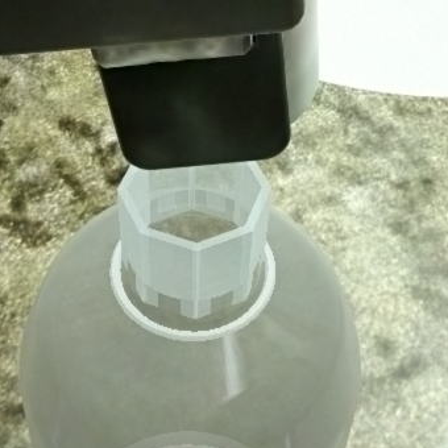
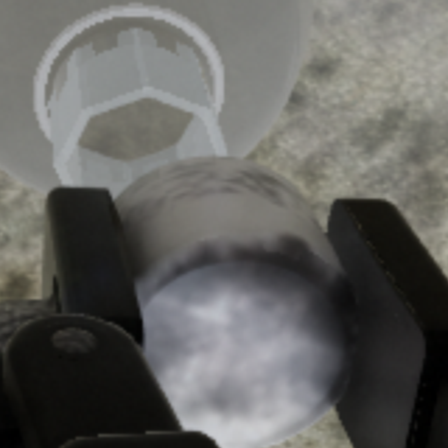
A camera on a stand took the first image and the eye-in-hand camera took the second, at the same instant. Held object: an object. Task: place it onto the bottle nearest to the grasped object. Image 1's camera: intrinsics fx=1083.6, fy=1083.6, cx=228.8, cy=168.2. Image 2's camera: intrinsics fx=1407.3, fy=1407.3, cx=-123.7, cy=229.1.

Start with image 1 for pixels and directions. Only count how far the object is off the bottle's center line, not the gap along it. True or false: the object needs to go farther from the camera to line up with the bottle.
False

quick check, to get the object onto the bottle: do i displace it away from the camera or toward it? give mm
toward the camera, 6.4 mm

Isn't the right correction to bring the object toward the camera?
Yes

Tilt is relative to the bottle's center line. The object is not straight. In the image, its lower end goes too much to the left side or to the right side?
right

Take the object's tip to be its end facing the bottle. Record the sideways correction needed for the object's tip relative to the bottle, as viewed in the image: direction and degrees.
Left, 6°

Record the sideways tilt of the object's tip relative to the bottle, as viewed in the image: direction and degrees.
Right, 6°

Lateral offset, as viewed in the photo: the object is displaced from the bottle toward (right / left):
Right

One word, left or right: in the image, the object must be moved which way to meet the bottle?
left
